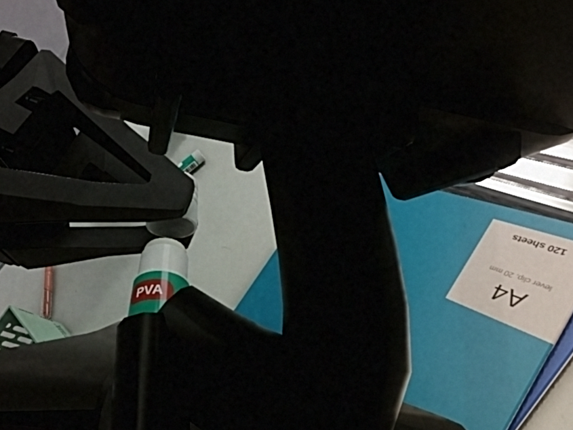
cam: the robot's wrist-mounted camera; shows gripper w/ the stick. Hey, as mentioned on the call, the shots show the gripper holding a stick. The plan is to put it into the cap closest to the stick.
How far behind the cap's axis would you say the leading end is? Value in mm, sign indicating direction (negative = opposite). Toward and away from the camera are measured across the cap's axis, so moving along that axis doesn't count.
+0.4
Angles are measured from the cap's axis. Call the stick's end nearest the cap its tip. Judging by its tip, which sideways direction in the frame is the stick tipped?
Right
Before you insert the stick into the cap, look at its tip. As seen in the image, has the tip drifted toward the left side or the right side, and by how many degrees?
The right side, 2 degrees
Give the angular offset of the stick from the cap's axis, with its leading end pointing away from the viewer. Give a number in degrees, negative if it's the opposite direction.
+14
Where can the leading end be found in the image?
[165, 250]
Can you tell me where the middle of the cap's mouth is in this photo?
[171, 227]
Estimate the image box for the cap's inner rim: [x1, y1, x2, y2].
[148, 215, 194, 237]
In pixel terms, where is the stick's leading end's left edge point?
[144, 249]
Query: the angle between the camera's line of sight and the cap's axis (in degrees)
62
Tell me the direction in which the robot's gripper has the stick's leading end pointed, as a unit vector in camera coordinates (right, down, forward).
[0.02, -0.74, 0.68]
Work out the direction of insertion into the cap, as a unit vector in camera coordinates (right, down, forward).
[0.01, -0.88, 0.47]
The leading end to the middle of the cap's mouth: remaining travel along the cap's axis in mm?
9.9 mm
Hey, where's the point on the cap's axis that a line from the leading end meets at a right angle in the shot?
[170, 250]
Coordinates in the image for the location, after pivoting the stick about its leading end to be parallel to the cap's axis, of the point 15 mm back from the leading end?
[163, 289]
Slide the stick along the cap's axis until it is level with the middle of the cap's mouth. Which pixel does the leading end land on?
[167, 227]
